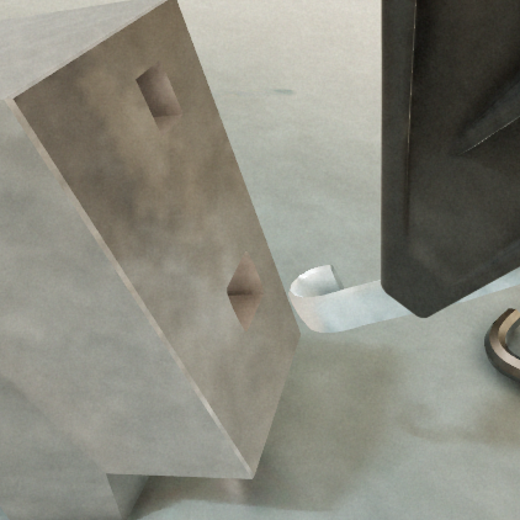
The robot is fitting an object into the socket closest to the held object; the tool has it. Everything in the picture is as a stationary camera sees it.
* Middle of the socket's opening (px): (246, 291)
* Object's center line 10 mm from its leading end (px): (338, 296)
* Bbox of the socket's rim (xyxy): [224, 247, 264, 335]
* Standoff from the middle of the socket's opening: 11 mm
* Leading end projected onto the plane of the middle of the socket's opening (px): (253, 306)
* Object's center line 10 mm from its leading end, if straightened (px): (339, 304)
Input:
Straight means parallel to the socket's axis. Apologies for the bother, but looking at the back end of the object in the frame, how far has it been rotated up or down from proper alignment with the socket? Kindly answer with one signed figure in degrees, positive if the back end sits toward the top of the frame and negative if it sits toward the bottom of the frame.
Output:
+11°
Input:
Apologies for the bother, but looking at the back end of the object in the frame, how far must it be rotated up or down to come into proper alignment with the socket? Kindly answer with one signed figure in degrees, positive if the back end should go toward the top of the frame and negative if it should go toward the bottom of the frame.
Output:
-11°
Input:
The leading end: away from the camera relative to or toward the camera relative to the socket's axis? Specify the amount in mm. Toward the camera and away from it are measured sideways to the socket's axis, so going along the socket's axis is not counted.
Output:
Away, 3 mm
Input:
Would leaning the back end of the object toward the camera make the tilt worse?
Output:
Yes
